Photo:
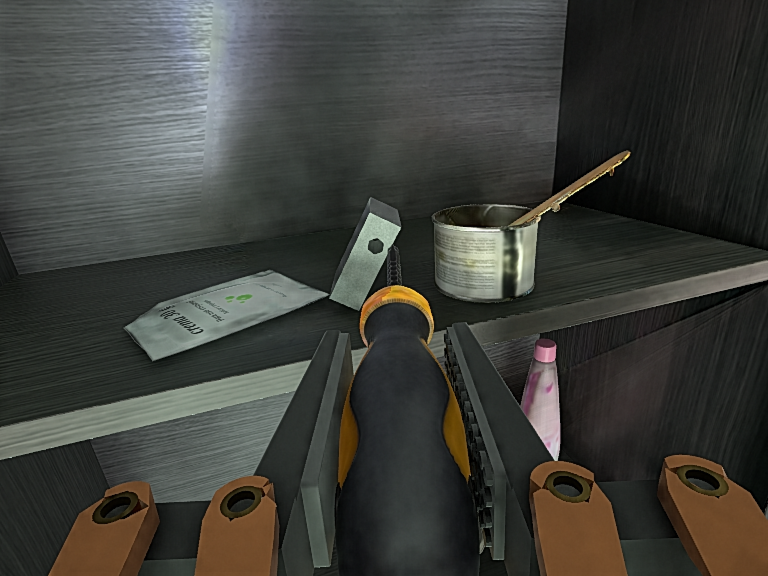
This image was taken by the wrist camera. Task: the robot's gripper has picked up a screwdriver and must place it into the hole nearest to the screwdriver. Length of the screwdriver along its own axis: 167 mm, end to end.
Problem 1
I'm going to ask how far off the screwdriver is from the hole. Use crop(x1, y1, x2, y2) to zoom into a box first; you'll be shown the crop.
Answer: crop(340, 180, 440, 280)
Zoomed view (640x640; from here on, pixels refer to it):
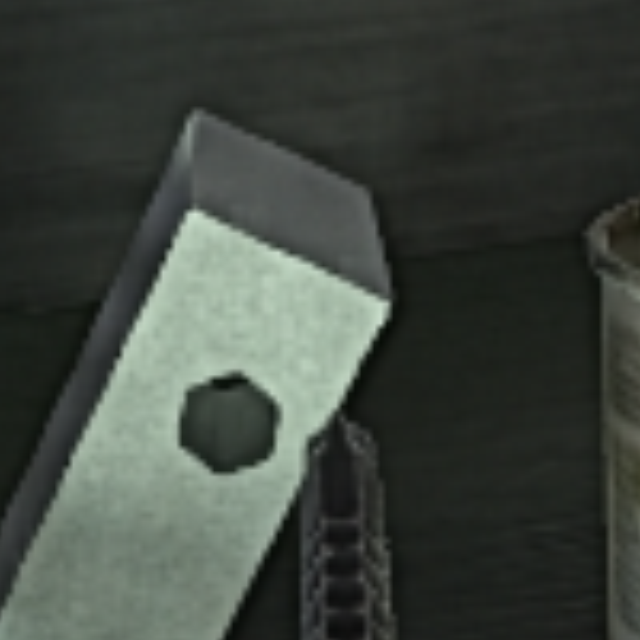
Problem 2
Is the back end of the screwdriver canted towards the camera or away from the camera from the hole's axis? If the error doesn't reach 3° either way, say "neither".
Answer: Away
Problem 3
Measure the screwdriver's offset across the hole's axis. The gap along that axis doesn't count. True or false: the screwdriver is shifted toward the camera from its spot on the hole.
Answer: True
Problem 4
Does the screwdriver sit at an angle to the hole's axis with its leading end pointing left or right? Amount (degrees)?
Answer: Right, 1°
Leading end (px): (336, 421)
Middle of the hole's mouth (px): (228, 424)
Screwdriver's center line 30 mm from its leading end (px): (344, 576)
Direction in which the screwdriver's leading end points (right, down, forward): [0.00, -0.46, 0.89]
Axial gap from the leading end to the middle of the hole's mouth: 26.5 mm
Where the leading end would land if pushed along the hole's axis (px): (325, 337)
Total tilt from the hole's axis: 5°
